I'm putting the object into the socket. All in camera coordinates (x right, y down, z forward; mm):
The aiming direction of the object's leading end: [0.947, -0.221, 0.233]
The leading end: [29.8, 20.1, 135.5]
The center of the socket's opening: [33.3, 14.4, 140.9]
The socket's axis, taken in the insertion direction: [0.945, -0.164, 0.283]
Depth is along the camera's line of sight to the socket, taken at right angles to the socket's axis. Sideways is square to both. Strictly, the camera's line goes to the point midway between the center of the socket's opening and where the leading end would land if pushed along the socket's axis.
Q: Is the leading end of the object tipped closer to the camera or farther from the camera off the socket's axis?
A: closer

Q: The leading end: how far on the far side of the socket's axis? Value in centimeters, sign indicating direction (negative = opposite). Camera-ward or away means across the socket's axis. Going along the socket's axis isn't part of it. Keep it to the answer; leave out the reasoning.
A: -0.30

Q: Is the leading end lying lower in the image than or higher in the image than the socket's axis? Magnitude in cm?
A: 0.56 cm lower

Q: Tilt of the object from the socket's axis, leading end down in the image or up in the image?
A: up
